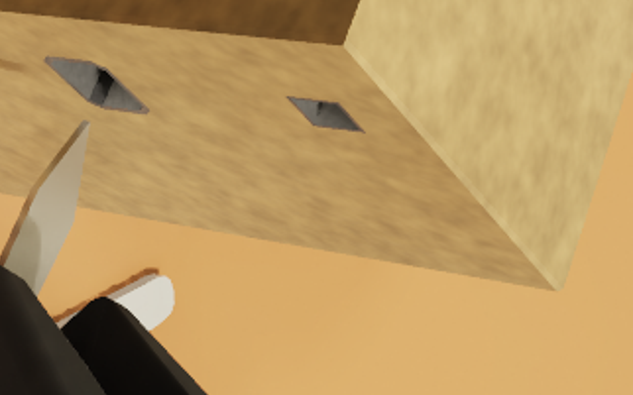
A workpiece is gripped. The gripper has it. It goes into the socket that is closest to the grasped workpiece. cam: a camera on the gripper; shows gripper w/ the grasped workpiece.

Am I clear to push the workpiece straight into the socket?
Yes. It's lined up and straight, so push it straight in.
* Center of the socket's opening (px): (97, 85)
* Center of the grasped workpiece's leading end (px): (87, 121)
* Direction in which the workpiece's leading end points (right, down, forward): [0.38, -0.83, 0.41]
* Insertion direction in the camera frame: [0.37, -0.84, 0.39]

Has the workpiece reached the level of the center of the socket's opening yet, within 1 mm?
No
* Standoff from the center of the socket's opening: 3.2 mm
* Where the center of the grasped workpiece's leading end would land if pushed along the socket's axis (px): (101, 88)
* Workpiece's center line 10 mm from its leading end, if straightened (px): (41, 225)
